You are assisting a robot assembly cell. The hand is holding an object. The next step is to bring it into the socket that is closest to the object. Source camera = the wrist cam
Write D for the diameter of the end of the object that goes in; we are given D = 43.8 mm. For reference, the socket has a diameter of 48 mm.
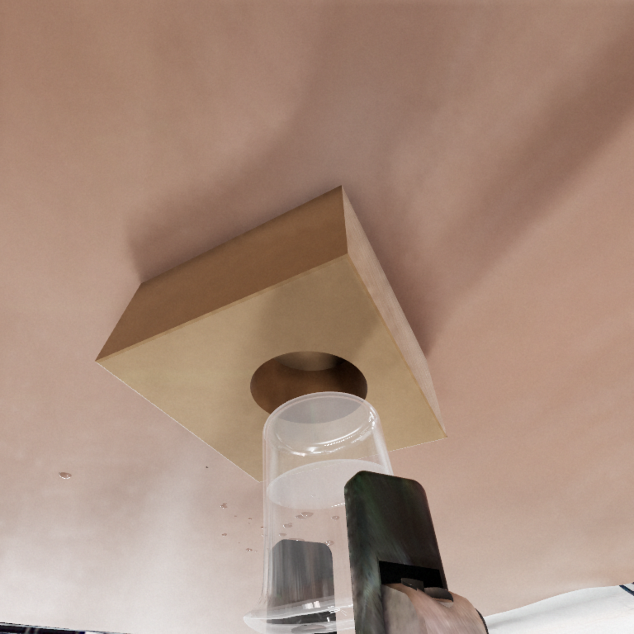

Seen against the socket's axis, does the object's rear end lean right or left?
Right
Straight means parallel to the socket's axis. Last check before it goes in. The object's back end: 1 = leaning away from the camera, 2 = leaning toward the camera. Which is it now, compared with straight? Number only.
1
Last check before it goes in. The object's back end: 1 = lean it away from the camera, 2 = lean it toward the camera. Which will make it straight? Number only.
2
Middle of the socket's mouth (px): (308, 391)
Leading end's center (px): (320, 418)
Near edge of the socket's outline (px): (308, 351)
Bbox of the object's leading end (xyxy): [267, 388, 372, 443]
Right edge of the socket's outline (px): (367, 392)
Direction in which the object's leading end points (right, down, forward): [-0.11, -0.71, 0.70]
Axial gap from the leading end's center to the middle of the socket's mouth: 14 mm
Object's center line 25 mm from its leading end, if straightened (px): (320, 484)
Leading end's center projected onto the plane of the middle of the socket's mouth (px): (320, 389)
